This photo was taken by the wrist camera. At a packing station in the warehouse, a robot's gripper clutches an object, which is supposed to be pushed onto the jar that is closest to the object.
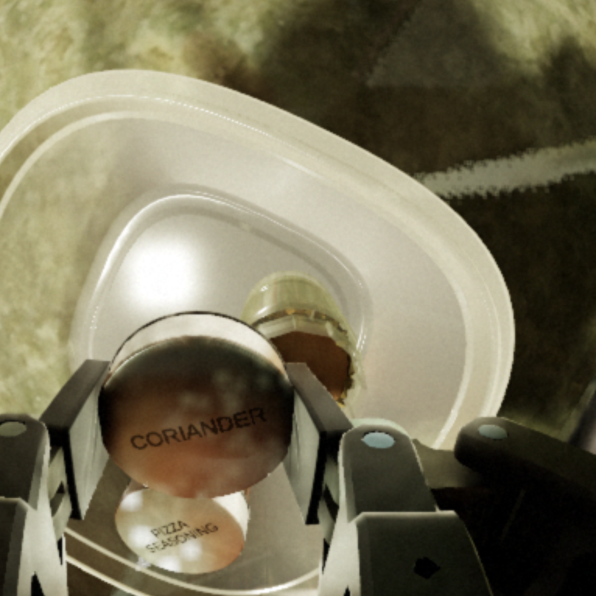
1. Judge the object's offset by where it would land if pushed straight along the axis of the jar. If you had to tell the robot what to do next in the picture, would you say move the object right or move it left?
I'd say move it right.
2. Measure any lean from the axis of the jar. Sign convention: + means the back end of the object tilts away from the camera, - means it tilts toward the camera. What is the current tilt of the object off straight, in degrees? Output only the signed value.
+2
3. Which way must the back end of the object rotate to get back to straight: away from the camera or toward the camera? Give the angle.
Toward the camera, 2°
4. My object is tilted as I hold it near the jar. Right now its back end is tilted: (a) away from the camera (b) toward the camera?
a
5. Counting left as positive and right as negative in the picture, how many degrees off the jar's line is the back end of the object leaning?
-11°
